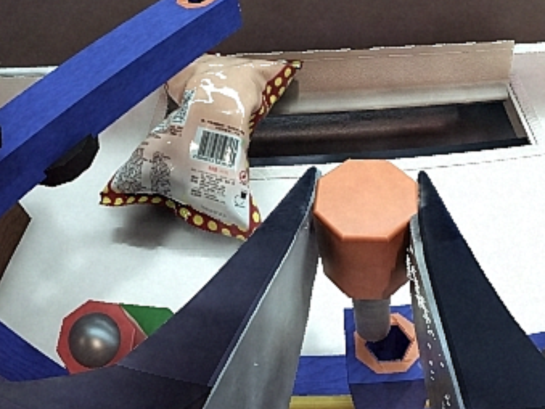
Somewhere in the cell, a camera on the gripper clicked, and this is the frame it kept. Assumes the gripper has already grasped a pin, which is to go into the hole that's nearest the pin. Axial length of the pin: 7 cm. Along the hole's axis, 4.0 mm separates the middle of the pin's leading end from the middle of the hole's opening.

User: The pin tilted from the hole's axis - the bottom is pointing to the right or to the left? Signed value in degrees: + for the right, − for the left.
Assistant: 1
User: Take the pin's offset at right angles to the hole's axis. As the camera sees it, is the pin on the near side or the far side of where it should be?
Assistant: the far side
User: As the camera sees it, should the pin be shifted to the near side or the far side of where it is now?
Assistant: the near side
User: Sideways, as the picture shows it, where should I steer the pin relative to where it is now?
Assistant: Further right
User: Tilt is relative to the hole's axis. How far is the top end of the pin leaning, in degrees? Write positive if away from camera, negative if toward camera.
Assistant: +2°
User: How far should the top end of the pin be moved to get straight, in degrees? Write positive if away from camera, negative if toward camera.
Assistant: -2°
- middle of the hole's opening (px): (388, 342)
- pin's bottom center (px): (373, 332)
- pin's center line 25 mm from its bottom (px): (371, 298)
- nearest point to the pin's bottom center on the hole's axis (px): (388, 338)
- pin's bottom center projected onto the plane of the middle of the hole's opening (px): (373, 336)
